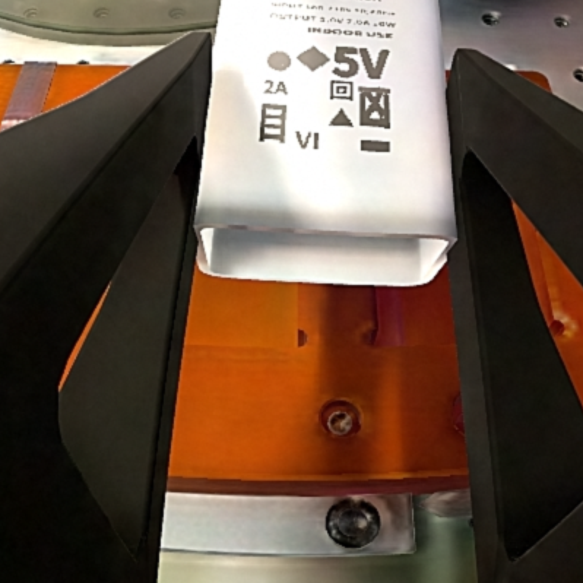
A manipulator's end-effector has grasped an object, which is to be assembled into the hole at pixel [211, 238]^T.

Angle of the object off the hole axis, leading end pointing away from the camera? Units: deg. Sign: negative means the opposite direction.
12
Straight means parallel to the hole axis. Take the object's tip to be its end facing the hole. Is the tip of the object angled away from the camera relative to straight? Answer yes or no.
yes
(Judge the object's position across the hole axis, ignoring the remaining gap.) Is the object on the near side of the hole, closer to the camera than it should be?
Yes
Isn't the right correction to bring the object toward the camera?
No
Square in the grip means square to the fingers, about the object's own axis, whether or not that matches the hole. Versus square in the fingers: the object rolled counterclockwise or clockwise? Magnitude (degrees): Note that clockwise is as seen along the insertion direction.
0°
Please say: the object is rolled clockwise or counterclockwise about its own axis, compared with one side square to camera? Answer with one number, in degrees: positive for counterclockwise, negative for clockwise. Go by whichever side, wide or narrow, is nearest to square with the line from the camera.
7
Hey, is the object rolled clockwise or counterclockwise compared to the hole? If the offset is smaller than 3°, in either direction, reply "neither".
neither
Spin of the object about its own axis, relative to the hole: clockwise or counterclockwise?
clockwise
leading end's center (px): (318, 147)
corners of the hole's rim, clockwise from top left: (136, 144), (306, 148), (306, 348), (102, 340)
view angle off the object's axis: 27°
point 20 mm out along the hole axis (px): (200, 180)
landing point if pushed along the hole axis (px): (314, 247)
